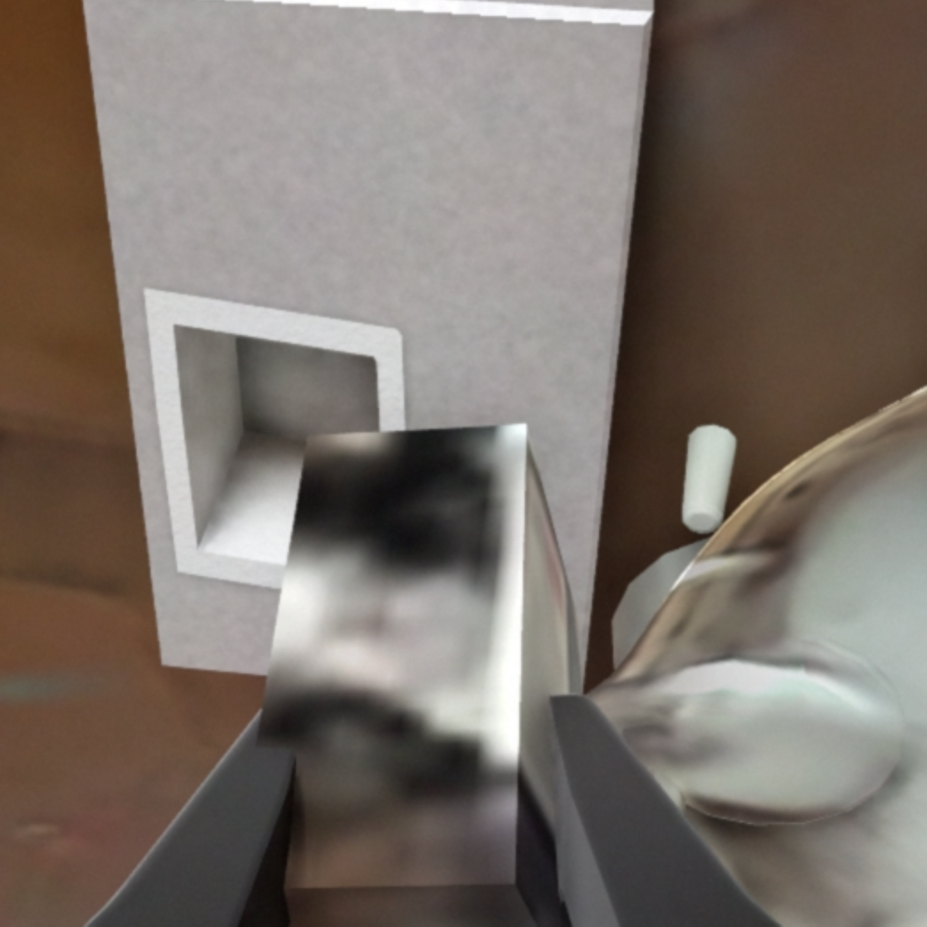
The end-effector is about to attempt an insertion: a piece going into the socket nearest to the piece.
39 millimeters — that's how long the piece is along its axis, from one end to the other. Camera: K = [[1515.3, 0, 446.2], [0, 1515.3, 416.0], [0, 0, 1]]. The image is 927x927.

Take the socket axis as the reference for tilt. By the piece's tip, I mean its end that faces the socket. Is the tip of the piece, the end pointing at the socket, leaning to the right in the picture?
No
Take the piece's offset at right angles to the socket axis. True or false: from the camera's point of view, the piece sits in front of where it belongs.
True
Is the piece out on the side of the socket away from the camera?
No
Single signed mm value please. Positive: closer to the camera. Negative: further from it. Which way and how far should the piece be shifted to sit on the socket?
-19.8
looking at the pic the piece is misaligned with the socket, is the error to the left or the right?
to the right
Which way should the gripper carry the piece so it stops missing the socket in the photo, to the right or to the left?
It should carry it to the left.
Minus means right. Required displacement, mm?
17.4 mm
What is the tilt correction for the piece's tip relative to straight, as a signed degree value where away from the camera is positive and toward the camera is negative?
+9.7°
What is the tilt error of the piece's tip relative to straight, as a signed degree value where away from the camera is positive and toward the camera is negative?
-9.7°
